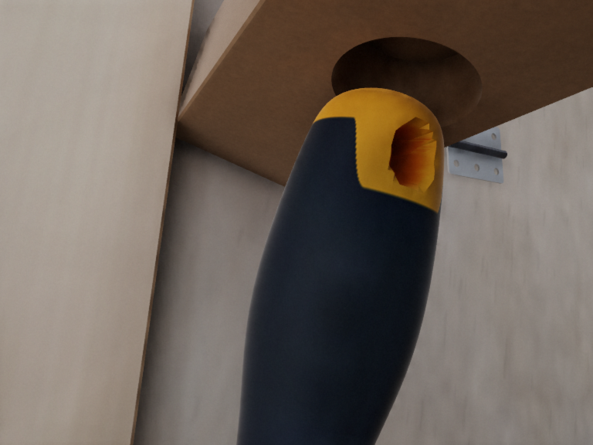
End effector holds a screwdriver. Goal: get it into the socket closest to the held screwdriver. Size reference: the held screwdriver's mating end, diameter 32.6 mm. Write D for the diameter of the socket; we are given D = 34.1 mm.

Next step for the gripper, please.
Tilt the screwdriver's tail end 14 degrees toward the camera, pivoting on its leading end. Move the screwdriver 3 mm right and 6 mm away from the camera. Then guide it straight in.
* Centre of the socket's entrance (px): (403, 90)
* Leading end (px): (386, 98)
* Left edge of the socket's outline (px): (329, 77)
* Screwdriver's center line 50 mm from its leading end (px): (329, 329)
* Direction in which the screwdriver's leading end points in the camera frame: [0.25, -0.97, 0.07]
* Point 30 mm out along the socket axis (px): (377, 210)
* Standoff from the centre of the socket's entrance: 7 mm
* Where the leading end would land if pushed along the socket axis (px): (392, 72)
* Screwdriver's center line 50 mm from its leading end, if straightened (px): (334, 331)
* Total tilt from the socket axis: 14 degrees
